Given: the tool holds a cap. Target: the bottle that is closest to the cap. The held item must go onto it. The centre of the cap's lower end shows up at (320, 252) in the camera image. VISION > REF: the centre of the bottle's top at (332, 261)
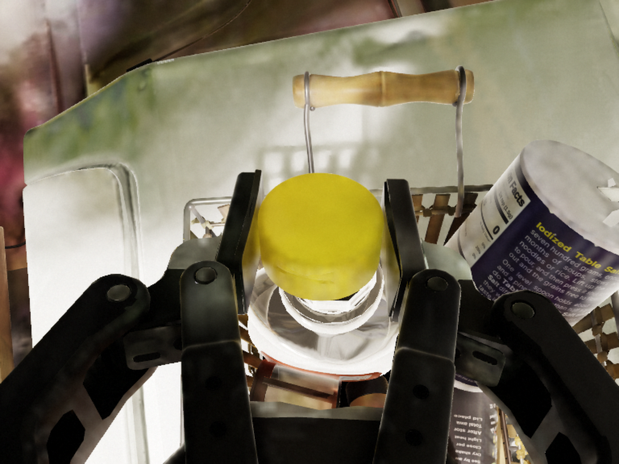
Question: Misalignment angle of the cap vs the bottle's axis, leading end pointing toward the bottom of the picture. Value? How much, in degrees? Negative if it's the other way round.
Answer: 25
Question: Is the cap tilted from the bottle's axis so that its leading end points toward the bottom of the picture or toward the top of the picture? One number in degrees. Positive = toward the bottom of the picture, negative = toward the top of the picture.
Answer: 25
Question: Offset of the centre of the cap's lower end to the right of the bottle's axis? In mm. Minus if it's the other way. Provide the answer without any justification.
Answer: -4.0
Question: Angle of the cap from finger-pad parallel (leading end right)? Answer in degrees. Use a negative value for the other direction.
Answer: 1
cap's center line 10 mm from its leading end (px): (320, 229)
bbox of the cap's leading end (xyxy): [260, 208, 379, 301]
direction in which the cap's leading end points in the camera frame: [0.00, 0.66, 0.76]
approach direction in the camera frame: [0.01, 0.28, 0.96]
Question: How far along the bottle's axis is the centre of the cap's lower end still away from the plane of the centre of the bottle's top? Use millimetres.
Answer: Unclear from nearly end-on: roughly 0 to 14 mm. A look from the side would settle it.
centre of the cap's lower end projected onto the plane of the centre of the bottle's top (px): (319, 261)
